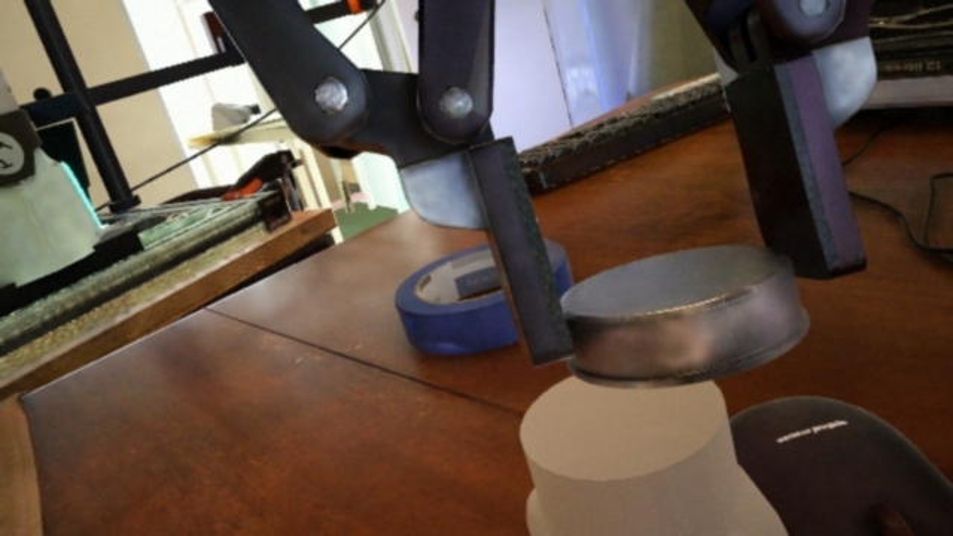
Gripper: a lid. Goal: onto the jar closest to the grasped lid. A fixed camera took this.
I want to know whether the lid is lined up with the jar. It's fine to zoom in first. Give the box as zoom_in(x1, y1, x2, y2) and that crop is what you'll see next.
zoom_in(423, 6, 953, 536)
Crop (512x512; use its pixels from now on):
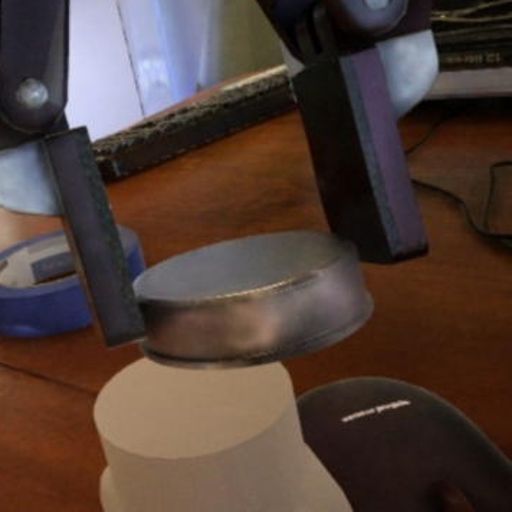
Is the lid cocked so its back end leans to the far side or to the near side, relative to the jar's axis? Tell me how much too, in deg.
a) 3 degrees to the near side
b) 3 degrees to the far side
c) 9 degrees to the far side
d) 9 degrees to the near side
c
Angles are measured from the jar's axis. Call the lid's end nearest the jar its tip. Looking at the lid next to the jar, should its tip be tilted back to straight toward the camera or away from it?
Its tip should be tilted back away from the camera.
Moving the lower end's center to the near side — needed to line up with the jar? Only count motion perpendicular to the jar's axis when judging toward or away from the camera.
yes
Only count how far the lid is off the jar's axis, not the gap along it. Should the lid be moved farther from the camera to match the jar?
No
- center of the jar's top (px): (188, 393)
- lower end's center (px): (251, 322)
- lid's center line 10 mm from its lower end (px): (239, 273)
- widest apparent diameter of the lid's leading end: 236 px
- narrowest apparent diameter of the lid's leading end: 77 px
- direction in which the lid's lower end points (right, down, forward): [0.26, 0.95, 0.17]
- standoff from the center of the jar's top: 8.9 mm
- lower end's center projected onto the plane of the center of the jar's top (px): (259, 362)
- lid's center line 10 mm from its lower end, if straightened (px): (241, 275)
